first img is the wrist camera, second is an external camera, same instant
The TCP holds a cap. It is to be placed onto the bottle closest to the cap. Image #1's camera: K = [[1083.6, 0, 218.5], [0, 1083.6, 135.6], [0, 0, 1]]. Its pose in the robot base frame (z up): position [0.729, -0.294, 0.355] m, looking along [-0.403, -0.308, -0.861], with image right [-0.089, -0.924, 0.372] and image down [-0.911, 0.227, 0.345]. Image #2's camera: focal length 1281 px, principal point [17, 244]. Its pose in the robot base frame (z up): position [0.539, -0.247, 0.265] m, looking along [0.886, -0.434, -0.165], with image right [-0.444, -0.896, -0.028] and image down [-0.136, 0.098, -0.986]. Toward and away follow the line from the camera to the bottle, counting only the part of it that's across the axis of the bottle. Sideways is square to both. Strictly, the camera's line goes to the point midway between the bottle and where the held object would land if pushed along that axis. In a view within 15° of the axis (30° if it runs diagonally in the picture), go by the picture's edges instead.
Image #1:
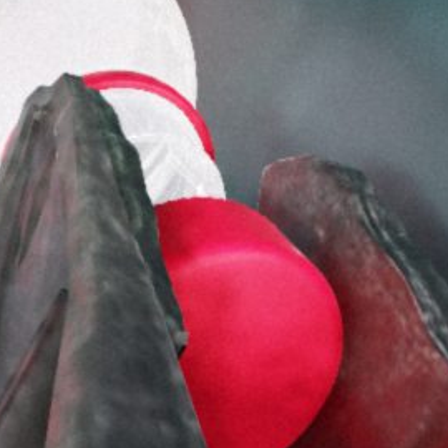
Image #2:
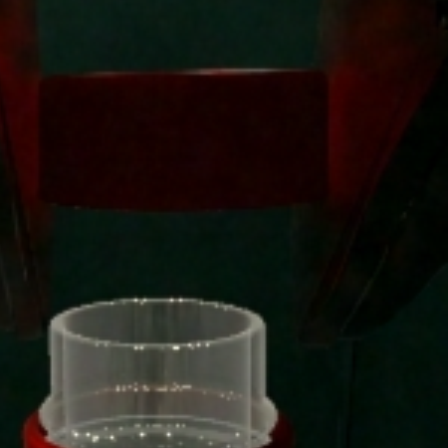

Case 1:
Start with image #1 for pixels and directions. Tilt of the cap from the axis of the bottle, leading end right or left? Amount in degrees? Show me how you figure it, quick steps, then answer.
Leading end at [181, 316]
10 mm back along its center line: [212, 357]
If it were straight, that would be at [211, 359]
The difference has a component of 1.7 px right
At about 8.88 px/mm, that's 1.7 / 8.88 = 0.2 mm
Its back end leans asin(0.2 / 10) = 1° that way, so its leading end points left
Answer: left, 1°
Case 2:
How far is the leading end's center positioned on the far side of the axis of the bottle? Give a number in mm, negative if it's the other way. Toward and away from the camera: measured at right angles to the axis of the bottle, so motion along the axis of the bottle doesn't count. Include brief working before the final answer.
Image #1: leading end at [181, 316], bottle at [139, 219]
Image #2: leading end at [181, 194], bottle at [156, 320]
Let g be the gap along the axis, d the offset away from image #1's camera, and s the offset to the right in image #1
s ≈ -2.9 mm
In image #1 it looks 12.5 mm out along the axis: 0.51 g + 0.86 d + 0.02 s = 12.5
In image #2 it looks 13.7 mm out along the axis: 0.97 g - 0.12 d + 0.19 s = 13.7
Solving: g = 15.4 mm, d = 5.5 mm
Answer: 5.5
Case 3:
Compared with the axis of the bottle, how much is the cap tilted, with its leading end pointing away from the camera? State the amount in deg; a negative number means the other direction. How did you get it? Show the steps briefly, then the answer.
Leading end at [181, 316]
10 mm back along its center line: [212, 357]
If it were straight, that would be at [211, 359]
The difference has a component of 0.8 px towards the camera
At about 6.93 px/mm, that's 0.8 / 6.93 = 0.1 mm
Its back end leans asin(0.1 / 10) = 1° that way, so its leading end points away from the camera
Answer: 1
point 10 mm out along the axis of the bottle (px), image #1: [164, 252]
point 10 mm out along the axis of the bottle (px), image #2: [155, 235]
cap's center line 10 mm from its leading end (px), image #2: [181, 103]
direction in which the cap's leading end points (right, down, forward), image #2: [0.03, 0.99, 0.14]
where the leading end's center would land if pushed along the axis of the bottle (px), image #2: [182, 330]
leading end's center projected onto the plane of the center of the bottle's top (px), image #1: [142, 260]
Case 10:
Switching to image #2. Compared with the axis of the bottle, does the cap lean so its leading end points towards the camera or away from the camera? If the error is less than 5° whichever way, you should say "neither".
neither
